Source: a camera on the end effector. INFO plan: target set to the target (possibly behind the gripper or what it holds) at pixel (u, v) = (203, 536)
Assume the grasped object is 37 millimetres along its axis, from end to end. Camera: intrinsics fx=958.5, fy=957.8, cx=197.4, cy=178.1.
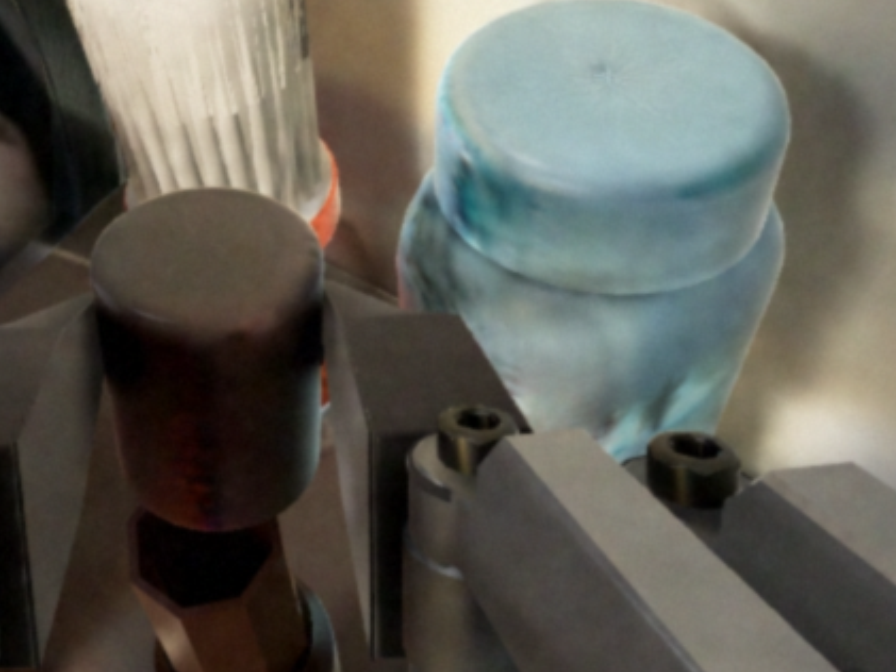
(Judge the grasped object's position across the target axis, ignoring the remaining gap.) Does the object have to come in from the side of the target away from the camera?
Yes

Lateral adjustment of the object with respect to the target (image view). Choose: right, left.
Left

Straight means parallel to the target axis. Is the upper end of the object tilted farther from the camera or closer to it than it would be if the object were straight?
farther

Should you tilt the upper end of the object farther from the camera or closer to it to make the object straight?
closer

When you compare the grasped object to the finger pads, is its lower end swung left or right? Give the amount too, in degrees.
Right, 1°

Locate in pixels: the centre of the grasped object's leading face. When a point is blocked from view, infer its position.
[218, 446]

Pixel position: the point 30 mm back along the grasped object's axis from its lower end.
[205, 290]

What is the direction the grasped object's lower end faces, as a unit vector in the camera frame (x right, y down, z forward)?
[0.07, 0.82, 0.56]

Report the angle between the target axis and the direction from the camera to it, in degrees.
28°

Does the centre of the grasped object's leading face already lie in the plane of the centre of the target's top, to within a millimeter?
No

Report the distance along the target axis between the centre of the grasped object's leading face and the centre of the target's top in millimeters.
10 mm

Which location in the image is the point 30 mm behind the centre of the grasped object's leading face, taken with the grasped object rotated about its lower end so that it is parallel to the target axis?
[179, 318]
